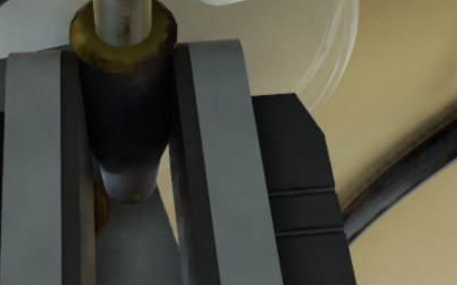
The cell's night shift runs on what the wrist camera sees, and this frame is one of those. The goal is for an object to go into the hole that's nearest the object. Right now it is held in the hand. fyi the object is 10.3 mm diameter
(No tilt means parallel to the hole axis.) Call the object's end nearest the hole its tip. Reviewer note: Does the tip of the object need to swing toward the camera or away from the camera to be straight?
The tip needs to swing 2° away from the camera.
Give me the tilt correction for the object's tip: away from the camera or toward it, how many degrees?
Away from the camera, 2°
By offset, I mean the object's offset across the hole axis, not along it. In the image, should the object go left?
Yes
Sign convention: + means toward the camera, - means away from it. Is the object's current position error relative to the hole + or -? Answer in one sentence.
The error is +.
